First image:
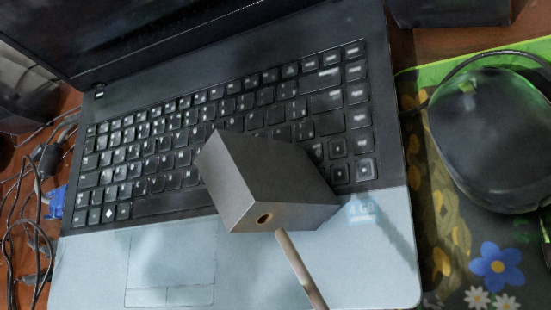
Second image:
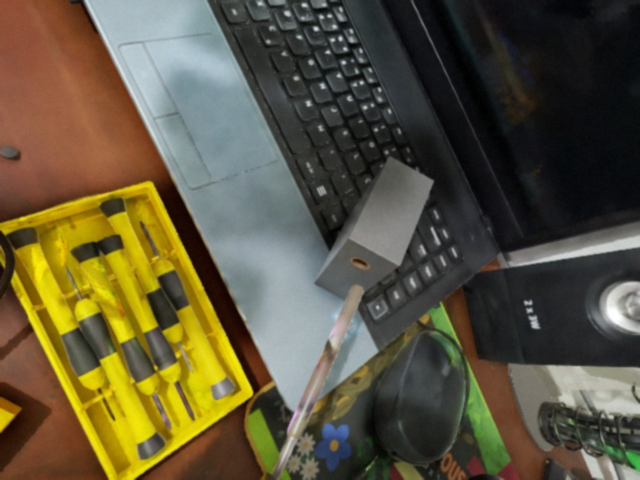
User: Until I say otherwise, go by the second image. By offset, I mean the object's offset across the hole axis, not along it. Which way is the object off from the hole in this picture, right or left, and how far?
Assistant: Right, 4 mm
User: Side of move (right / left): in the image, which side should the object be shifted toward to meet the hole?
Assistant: Left
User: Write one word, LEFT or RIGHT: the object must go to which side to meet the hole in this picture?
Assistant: LEFT
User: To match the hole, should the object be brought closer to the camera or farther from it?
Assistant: Closer
